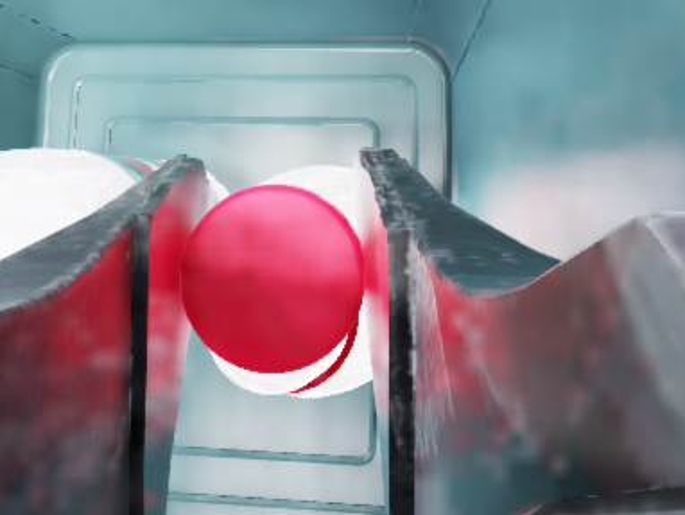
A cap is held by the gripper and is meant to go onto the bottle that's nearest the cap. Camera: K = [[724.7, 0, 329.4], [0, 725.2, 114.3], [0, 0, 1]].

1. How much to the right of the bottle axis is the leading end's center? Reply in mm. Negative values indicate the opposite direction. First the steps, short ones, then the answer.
Leading end at (278, 270), bottle at (269, 326)
Gap along the axis ≈ 3.2 mm
Pushed straight on, it lands at (281, 268)
Its miss has a component of 11.6 px to the right
Scale that way ≈ 5.29 px/mm
Offset = 11.6 / 5.29 = 2.2 mm
Answer: 2.2

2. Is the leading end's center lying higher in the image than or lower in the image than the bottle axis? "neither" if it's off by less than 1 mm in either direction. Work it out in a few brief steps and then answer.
Leading end at (278, 270), bottle at (269, 326)
Gap along the axis ≈ 3.2 mm
Pushed straight on, it lands at (281, 268)
Its miss has a component of 58.4 px toward the top of the picture
Scale that way ≈ 5.47 px/mm
Offset = 58.4 / 5.47 = 10.7 mm
Answer: higher

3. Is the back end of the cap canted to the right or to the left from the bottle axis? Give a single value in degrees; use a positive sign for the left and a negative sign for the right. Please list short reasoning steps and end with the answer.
Leading end at (278, 270)
10 mm back along its center line: (273, 276)
If it were straight, that would be at (268, 277)
The difference has a component of 5.1 px to the right
At about 5.83 px/mm, that's 5.1 / 5.83 = 0.9 mm
Its back end leans asin(0.9 / 10) = 5° that way, so its leading end points to the left
Answer: -5

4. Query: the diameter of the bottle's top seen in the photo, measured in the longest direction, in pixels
137 px

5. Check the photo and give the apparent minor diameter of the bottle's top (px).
130 px

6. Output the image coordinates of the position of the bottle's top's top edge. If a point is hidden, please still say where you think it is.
(270, 258)

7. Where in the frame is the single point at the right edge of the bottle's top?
(336, 328)

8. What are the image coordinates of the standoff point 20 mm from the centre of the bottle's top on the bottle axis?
(246, 350)

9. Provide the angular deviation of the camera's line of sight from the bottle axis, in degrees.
15°

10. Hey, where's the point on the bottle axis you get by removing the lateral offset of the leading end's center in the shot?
(266, 330)
